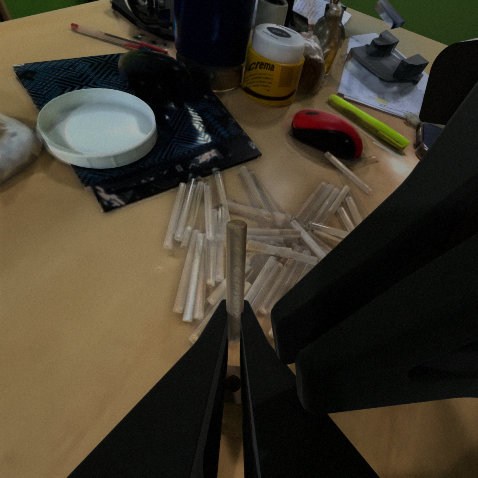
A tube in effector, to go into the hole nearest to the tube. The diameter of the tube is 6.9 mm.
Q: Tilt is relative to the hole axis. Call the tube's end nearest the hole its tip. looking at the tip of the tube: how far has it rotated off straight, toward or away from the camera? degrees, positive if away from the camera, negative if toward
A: -4°

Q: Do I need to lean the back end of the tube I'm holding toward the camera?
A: Yes.

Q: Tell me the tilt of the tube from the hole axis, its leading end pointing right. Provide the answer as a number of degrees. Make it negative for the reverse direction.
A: 1

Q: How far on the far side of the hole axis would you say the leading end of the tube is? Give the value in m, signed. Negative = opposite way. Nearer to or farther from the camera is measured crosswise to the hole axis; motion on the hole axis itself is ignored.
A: 0.006
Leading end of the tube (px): (234, 337)
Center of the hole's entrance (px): (233, 383)
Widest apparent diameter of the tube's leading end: 16 px
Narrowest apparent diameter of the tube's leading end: 13 px
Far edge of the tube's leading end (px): (234, 330)
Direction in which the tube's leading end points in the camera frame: [-0.02, 0.87, 0.49]
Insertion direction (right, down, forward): [-0.03, 0.84, 0.54]

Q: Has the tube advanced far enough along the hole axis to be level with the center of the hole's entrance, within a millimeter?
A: No
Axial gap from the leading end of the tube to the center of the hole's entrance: 0.026 m
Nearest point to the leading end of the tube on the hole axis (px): (234, 350)
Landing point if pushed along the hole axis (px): (233, 370)
